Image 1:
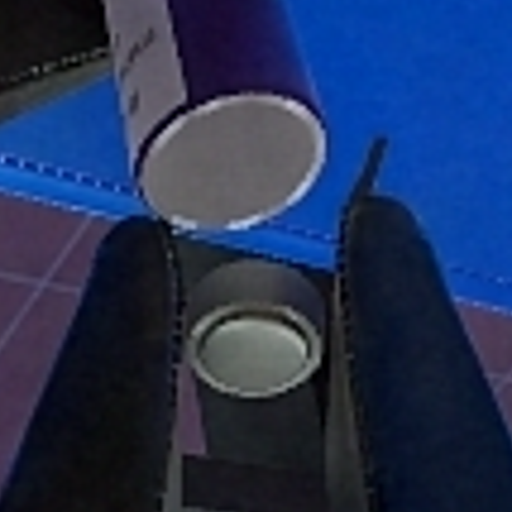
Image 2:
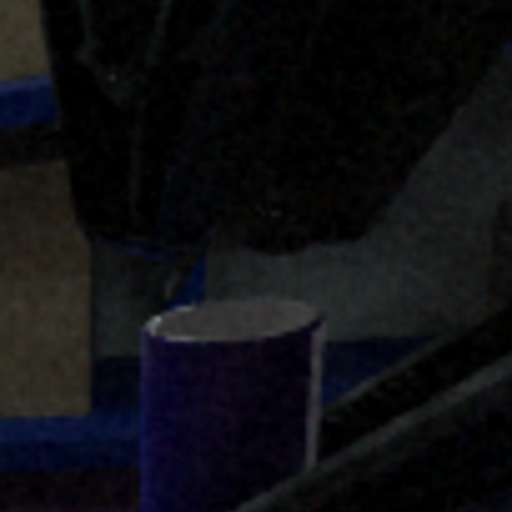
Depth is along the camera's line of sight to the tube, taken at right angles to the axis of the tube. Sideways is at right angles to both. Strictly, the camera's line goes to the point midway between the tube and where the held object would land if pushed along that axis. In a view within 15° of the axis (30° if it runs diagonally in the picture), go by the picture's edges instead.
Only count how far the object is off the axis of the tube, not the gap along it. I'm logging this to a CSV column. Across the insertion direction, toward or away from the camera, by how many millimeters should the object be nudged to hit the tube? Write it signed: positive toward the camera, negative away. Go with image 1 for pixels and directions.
6
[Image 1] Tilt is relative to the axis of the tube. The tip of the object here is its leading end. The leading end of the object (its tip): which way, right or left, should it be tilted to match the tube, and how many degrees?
Left, 11°
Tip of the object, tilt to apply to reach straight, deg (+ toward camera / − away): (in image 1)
6°
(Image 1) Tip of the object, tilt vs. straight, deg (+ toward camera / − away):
-6°
